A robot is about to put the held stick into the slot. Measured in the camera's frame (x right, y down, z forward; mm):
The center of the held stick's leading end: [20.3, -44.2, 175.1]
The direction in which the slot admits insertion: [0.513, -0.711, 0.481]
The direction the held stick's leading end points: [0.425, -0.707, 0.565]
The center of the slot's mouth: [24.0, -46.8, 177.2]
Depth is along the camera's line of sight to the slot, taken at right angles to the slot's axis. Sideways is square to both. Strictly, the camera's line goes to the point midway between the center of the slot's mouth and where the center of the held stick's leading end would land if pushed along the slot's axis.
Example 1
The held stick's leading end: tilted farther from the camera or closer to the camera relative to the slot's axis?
farther

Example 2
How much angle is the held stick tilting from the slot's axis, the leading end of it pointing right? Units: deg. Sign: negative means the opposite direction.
-4

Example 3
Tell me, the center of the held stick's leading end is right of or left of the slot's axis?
left
